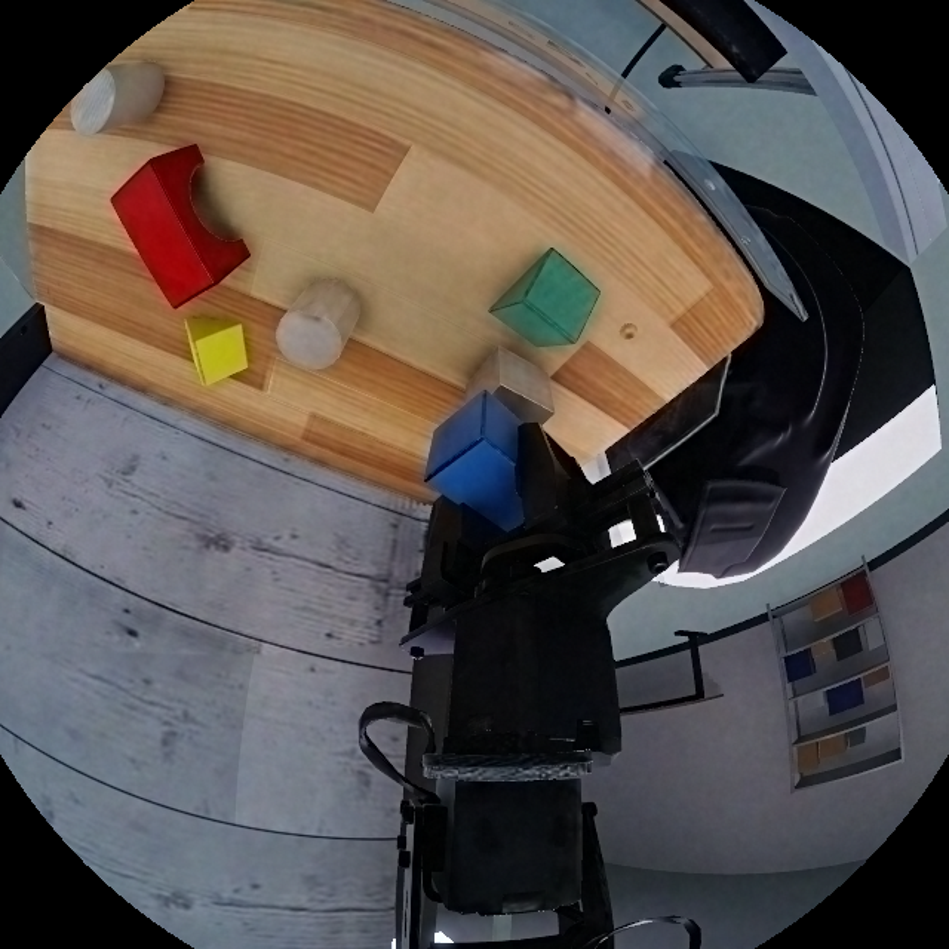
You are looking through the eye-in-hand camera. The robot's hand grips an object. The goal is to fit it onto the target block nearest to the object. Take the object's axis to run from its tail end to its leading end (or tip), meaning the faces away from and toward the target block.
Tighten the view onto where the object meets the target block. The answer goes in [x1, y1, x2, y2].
[410, 350, 610, 550]
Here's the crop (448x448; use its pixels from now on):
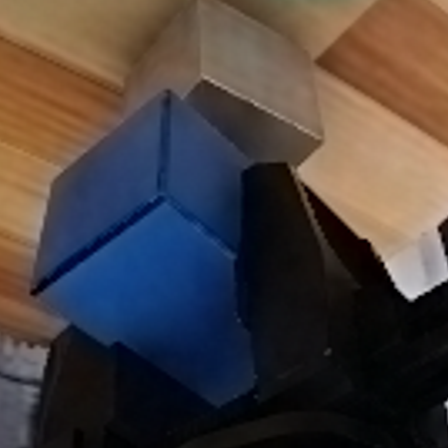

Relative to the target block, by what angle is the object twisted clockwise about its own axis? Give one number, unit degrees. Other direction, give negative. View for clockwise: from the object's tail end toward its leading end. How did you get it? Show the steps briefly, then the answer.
Across its leading end, its midline runs from [168, 270] to [286, 191]
Matched to the target block, that would run from [181, 278] to [273, 181]
So it's rolled about 13° clockwise
Answer: 13

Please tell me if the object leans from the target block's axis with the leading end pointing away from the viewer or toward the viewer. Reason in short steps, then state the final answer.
If it were straight, the object would be seen about 50° from end-on
It's seen about 41° from end-on
Its tail end leans 50 - 41 = 9° toward the viewer, so its leading end points away from the viewer
Answer: Away
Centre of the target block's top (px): [221, 156]
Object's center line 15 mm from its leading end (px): [227, 290]
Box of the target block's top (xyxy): [115, 74, 329, 225]
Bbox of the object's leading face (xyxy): [49, 83, 382, 346]
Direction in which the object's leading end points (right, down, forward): [0.04, -0.70, 0.71]
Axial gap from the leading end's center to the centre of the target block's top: 18.0 mm
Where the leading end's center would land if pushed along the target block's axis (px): [222, 162]
